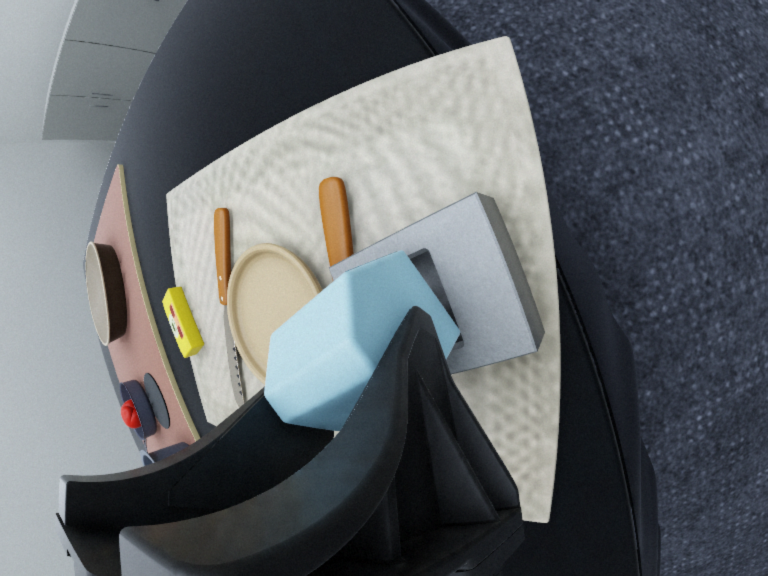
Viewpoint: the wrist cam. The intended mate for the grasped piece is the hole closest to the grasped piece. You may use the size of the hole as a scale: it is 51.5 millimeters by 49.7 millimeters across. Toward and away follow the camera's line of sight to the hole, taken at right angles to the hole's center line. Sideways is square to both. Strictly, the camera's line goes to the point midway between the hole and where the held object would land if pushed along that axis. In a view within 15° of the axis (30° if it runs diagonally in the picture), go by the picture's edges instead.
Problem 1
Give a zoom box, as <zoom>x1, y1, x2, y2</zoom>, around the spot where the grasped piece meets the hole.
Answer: <zoom>180, 130, 520, 470</zoom>
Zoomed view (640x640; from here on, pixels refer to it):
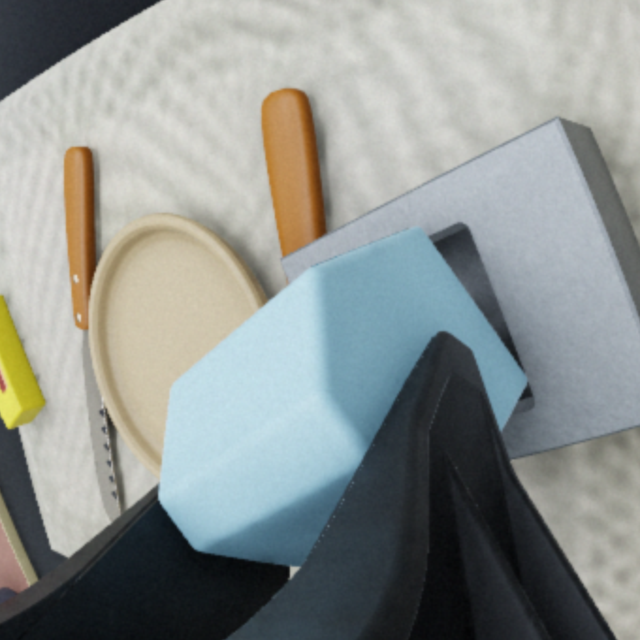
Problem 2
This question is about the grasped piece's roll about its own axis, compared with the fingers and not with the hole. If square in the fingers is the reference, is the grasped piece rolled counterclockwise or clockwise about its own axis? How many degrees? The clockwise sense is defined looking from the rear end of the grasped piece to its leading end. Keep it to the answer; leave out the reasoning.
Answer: 13° counterclockwise
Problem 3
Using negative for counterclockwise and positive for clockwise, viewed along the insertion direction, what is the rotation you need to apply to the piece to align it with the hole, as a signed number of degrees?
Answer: +12°
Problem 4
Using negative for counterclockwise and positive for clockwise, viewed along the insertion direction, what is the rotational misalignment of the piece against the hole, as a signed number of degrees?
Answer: -12°
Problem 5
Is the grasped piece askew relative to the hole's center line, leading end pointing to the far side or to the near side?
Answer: Far side
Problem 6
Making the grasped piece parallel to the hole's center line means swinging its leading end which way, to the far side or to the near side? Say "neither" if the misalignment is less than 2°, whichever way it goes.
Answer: Near side
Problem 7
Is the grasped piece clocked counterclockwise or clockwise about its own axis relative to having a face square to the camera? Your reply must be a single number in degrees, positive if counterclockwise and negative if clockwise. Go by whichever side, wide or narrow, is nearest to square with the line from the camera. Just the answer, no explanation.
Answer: -6
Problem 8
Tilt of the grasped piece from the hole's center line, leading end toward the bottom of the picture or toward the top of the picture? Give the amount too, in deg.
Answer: 8° up
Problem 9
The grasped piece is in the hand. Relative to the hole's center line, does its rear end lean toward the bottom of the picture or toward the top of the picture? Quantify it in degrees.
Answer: 8° down
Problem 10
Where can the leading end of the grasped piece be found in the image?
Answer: (407, 348)
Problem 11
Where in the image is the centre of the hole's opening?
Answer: (423, 342)
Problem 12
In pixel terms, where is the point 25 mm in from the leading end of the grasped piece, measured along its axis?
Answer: (368, 381)
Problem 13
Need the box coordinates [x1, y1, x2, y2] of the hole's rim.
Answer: [323, 219, 537, 448]
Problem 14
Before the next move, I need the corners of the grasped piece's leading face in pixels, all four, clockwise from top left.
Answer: (296, 319), (419, 222), (531, 380), (395, 459)
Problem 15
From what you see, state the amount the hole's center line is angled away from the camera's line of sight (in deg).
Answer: 31
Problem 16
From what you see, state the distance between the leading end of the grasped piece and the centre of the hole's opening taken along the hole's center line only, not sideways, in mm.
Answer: 8.3
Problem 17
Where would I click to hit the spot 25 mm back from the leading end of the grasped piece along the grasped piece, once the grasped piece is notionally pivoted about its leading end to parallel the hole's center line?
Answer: (352, 372)
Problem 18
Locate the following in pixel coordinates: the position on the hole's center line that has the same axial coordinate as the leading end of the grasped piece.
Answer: (408, 349)
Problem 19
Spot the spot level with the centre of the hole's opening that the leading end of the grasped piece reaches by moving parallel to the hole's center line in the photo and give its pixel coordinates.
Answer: (422, 342)
